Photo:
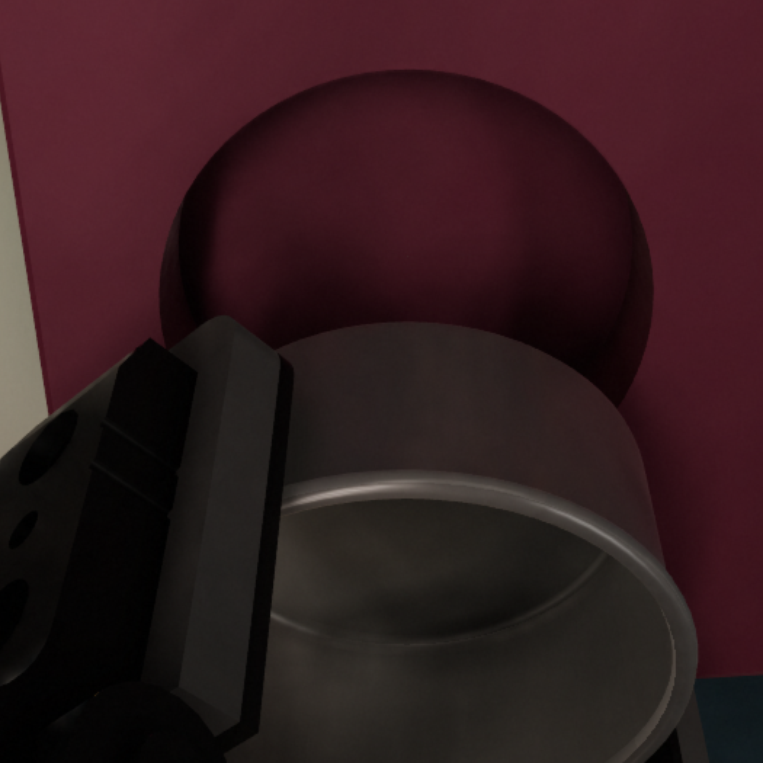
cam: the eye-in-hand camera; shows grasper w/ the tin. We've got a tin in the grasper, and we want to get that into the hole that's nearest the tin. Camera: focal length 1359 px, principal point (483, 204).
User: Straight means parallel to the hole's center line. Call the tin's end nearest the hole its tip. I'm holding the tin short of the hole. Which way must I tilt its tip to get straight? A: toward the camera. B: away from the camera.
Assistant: B
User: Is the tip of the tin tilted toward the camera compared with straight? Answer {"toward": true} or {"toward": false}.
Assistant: {"toward": true}
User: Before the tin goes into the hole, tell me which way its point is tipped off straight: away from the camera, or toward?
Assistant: Toward
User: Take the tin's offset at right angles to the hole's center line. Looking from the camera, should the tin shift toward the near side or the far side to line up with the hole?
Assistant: Near side
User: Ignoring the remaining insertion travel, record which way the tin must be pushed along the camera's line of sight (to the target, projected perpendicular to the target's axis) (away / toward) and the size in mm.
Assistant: Toward, 16.7 mm
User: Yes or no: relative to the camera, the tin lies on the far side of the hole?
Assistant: Yes
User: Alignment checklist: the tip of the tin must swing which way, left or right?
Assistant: left
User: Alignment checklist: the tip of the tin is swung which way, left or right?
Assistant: right
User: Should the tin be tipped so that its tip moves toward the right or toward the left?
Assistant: Its tip should move toward the left.
